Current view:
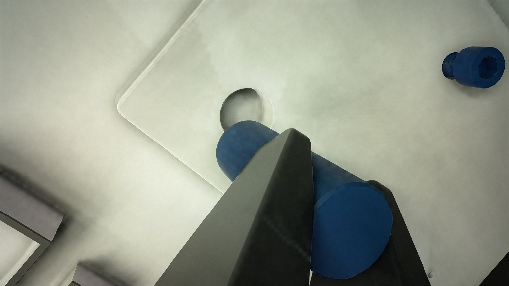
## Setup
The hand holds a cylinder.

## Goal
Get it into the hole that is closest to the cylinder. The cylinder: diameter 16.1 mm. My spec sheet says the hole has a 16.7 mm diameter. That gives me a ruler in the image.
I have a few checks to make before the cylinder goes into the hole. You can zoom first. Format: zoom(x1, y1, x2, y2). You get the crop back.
zoom(150, 0, 420, 270)
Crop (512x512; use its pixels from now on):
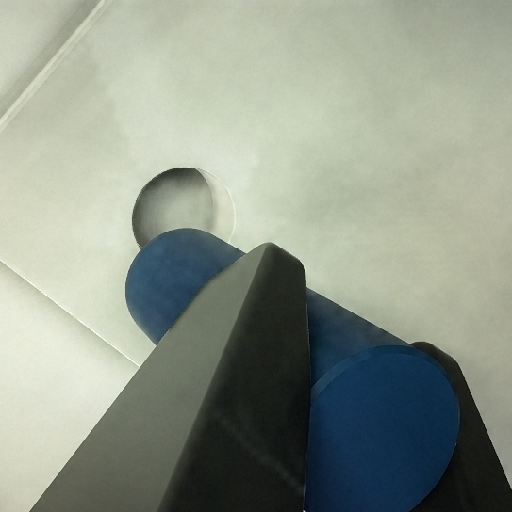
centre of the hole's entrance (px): (184, 219)
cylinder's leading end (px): (181, 285)
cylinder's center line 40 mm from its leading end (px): (323, 398)
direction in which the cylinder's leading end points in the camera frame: [-0.34, -0.24, 0.91]
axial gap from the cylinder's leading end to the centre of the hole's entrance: 21.7 mm
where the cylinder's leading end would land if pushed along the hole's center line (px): (152, 252)
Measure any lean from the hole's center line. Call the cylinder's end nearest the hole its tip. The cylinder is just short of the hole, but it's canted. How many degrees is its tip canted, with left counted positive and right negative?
+6°
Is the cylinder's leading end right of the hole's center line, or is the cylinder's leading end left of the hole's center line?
left
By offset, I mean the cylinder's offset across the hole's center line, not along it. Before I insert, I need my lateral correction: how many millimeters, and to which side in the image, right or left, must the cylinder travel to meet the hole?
5.3 mm, right
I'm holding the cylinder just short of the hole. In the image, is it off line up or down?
down
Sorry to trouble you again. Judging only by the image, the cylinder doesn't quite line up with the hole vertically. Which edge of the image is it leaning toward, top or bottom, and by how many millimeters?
Bottom, 5.2 mm
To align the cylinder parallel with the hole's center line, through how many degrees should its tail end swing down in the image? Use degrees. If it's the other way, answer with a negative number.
-1
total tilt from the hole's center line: 6 degrees
